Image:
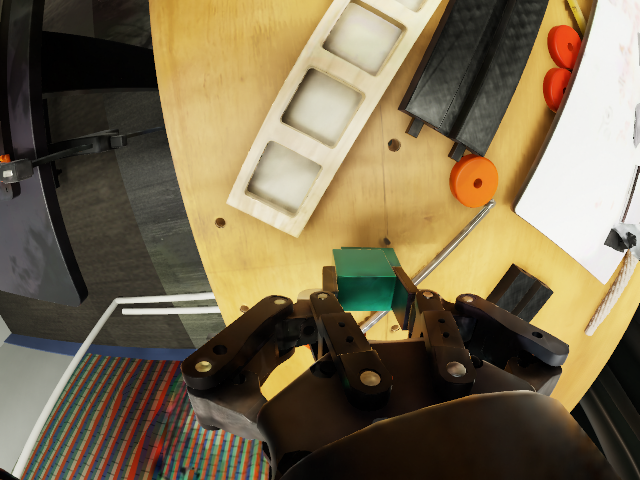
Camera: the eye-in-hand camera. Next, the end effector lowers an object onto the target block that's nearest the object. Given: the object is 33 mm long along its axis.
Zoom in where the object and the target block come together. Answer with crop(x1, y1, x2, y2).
crop(270, 140, 460, 330)
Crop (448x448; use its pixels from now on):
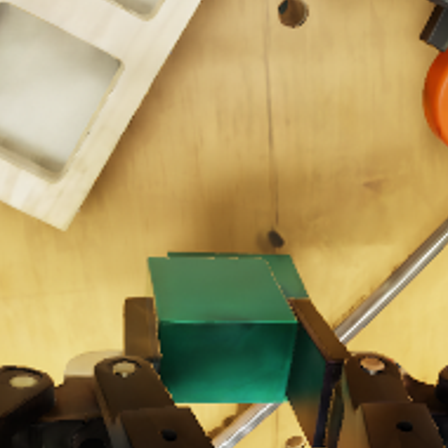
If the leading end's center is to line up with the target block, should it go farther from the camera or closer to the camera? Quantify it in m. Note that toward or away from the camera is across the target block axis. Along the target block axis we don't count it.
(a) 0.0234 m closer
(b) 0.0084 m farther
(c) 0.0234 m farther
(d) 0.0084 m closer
c
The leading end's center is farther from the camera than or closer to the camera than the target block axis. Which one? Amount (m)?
0.0234 m closer
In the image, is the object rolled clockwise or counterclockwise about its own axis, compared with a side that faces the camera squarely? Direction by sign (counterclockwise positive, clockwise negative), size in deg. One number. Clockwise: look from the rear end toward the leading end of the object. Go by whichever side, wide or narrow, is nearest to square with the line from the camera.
-15
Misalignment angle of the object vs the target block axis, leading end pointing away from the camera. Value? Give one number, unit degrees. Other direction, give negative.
-1
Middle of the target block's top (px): (237, 356)
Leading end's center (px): (203, 294)
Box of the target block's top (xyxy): [163, 299, 315, 405]
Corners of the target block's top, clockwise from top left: (173, 299), (315, 301), (293, 404), (163, 405)
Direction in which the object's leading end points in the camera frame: [0.00, -0.45, 0.89]
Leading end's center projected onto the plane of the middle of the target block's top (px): (203, 293)
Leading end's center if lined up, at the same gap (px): (237, 357)
